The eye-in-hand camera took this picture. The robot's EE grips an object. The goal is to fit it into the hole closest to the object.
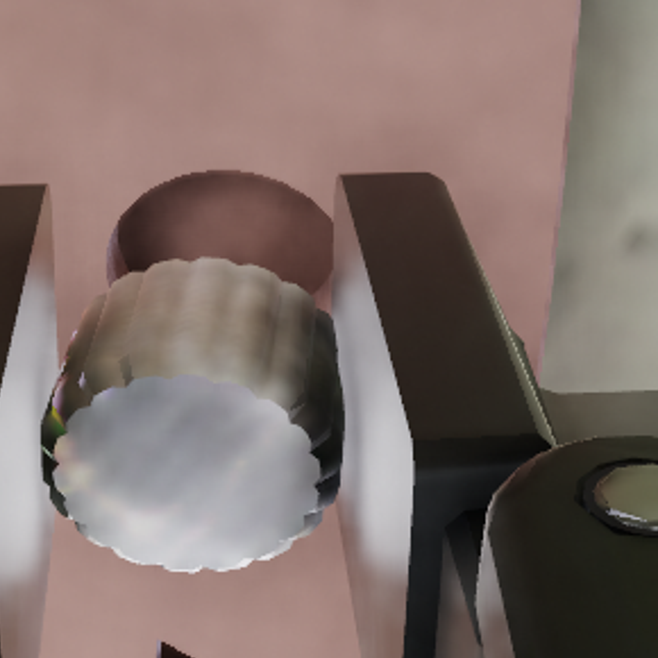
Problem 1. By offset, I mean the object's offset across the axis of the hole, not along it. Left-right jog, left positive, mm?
-0.7 mm

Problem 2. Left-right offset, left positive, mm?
0.7 mm

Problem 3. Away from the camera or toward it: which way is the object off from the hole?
toward

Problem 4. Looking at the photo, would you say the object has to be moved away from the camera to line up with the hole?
Yes

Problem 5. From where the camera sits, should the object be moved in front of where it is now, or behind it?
behind
